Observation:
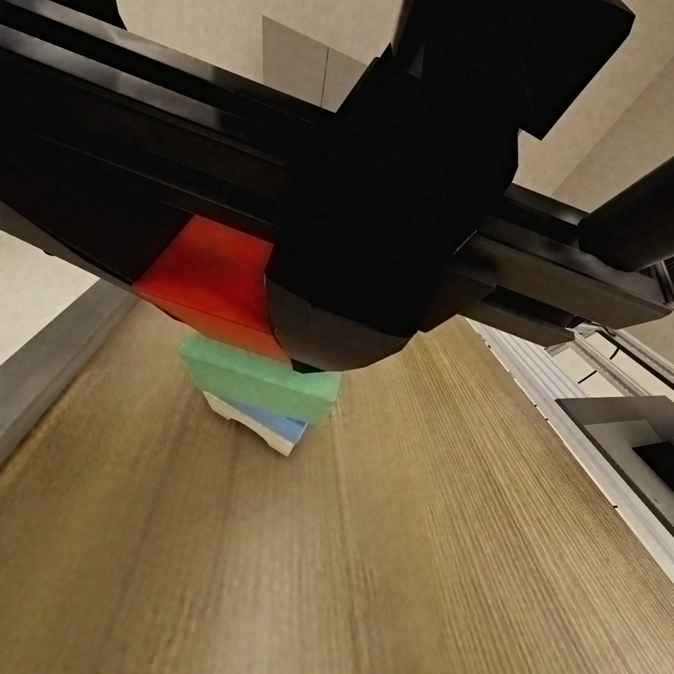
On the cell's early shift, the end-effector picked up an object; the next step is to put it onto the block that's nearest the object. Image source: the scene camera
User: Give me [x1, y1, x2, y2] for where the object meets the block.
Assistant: [50, 120, 410, 480]
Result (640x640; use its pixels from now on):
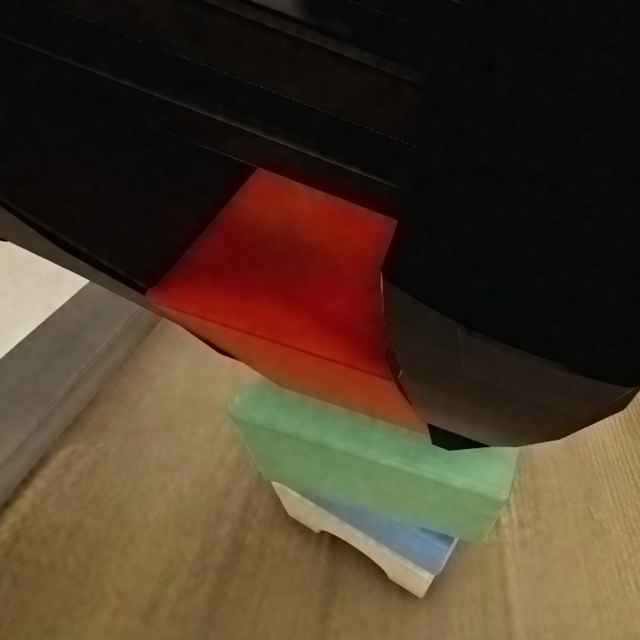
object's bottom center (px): (389, 345)
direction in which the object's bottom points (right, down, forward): [-0.13, 0.32, 0.94]
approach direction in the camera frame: [-0.25, 0.65, 0.72]
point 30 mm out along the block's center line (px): (403, 284)
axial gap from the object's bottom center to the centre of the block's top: 14.8 mm
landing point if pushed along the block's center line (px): (389, 393)
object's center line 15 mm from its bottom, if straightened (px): (389, 277)

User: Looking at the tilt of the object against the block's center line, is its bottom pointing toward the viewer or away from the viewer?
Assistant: away

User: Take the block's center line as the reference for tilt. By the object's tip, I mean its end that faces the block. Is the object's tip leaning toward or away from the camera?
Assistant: It's leaning away from the camera.

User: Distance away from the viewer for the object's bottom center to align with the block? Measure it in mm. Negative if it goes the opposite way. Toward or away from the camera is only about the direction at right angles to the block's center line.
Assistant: -1.9

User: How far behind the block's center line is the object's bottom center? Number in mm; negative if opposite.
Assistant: 1.9

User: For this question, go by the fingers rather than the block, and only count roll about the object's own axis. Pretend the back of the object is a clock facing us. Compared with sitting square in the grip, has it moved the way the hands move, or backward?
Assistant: It has moved backward, 2.0°.

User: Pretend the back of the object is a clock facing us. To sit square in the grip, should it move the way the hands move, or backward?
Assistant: It should move the way the hands move, 2.0°.

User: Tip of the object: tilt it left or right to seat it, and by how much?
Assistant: Left by 10.1°

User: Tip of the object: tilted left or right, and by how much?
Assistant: Right by 10.1°
